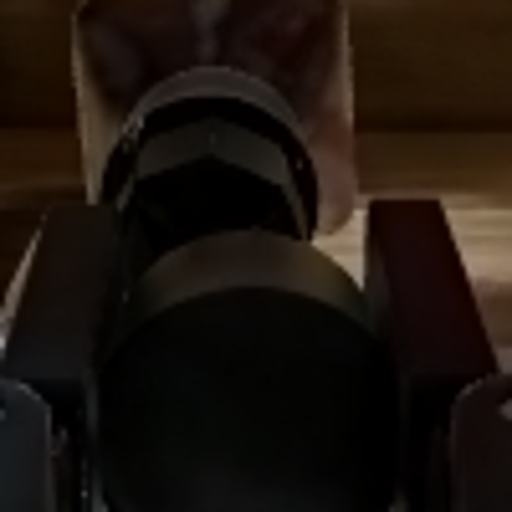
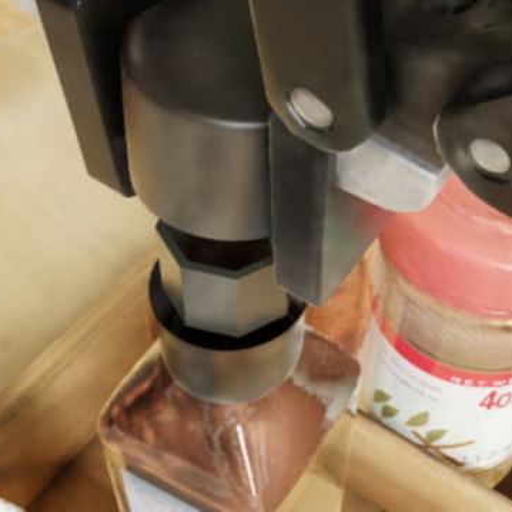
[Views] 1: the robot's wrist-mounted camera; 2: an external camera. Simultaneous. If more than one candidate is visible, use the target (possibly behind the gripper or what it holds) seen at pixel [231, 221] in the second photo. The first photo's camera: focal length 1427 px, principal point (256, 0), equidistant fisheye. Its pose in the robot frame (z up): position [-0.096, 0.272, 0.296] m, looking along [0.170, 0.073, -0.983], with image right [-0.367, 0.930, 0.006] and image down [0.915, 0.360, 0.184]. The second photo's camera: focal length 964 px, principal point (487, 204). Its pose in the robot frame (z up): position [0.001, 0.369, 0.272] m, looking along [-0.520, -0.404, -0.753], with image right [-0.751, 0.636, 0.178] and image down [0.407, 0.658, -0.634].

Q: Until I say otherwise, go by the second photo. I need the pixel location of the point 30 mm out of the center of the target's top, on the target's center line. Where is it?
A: (225, 76)
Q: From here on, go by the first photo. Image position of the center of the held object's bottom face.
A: (246, 361)
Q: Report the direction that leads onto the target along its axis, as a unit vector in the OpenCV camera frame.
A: [-0.01, -0.18, 0.98]
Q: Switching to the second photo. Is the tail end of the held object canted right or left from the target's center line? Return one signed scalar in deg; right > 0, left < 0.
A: +3.6
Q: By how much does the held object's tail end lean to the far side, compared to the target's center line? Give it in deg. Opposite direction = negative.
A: +3.6
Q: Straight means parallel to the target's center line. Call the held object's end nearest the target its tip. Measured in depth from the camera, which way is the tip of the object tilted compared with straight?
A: Toward the camera
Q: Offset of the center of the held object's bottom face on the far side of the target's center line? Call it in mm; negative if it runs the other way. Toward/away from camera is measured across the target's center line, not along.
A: -6
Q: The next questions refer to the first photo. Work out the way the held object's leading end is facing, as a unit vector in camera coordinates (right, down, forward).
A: [-0.01, -0.10, 1.00]
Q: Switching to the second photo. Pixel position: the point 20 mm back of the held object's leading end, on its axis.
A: (240, 48)
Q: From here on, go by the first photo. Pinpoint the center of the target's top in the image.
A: (208, 251)
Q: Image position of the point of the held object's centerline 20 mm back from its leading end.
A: (248, 445)
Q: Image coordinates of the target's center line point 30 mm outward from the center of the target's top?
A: (199, 372)
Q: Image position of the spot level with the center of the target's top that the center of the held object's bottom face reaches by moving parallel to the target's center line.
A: (246, 287)
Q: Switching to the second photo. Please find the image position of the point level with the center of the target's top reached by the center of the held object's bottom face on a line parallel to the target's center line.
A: (236, 252)
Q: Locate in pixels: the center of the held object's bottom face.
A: (233, 167)
